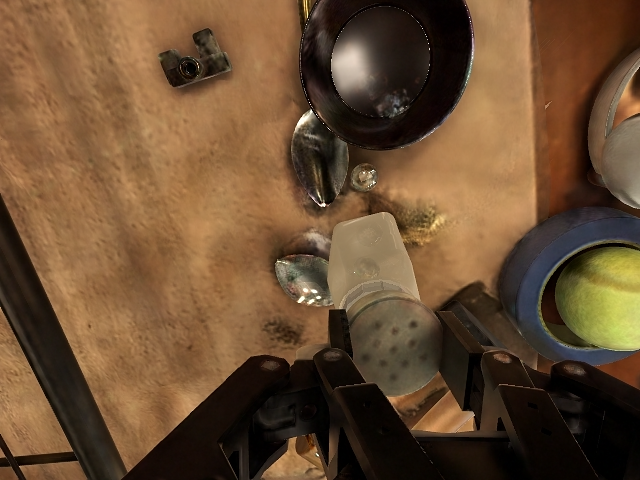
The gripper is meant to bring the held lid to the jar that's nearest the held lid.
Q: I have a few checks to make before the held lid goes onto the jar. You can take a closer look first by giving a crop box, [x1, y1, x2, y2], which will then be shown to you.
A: [310, 260, 500, 450]
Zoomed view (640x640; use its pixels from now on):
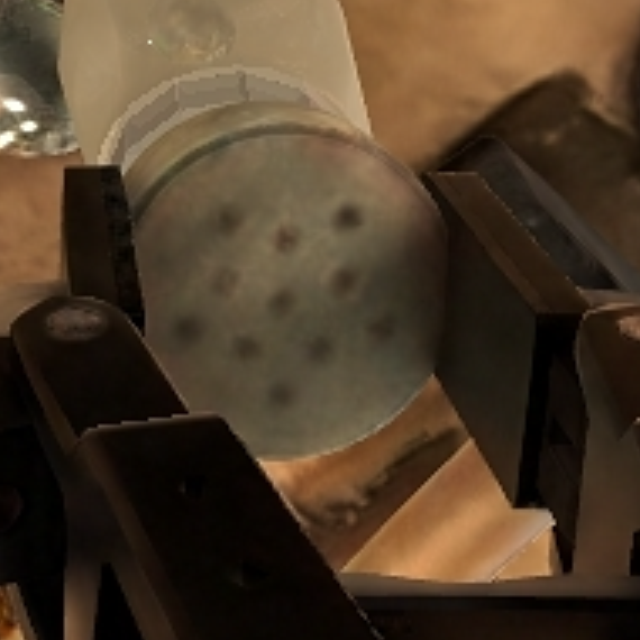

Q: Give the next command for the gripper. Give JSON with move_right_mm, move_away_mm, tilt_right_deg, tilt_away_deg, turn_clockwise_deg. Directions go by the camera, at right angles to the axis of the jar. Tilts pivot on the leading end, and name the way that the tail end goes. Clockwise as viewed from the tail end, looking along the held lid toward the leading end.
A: {"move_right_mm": -2.1, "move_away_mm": 2.5, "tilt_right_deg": -7, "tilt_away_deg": 15, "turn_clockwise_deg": 0}
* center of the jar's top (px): (235, 215)
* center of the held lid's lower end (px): (257, 253)
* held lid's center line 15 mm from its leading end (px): (282, 294)
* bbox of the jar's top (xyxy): [106, 100, 364, 321]
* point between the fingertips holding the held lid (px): (262, 242)
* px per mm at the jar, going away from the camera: 6.3
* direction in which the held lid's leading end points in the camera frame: [-0.02, -0.08, 1.00]
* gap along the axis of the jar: 13.4 mm
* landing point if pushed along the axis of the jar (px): (248, 197)
